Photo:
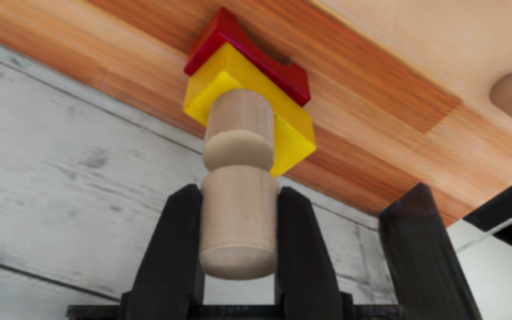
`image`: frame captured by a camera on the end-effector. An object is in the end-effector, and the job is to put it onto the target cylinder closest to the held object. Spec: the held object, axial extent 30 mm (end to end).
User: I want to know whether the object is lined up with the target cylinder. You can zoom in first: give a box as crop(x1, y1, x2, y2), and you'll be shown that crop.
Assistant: crop(150, 80, 390, 320)
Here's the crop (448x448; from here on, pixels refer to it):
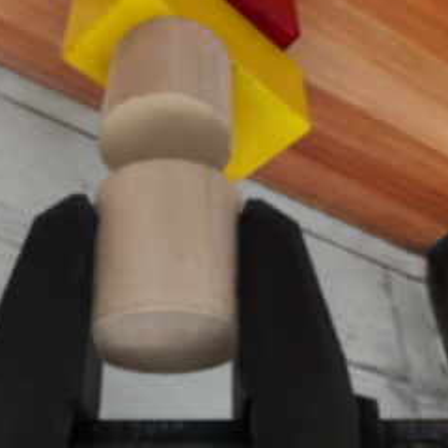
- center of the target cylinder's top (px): (165, 147)
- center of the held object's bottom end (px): (167, 200)
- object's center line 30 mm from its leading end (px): (165, 345)
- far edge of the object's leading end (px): (164, 238)
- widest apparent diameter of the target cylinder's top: 135 px
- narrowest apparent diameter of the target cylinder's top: 102 px
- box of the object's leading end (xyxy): [94, 157, 240, 237]
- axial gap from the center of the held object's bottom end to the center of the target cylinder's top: 13.0 mm
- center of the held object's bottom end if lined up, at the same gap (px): (161, 191)
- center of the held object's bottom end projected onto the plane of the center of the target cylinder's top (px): (170, 156)
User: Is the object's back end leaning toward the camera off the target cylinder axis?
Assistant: no
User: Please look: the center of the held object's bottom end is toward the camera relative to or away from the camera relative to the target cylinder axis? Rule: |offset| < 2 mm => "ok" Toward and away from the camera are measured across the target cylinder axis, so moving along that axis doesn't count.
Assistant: away
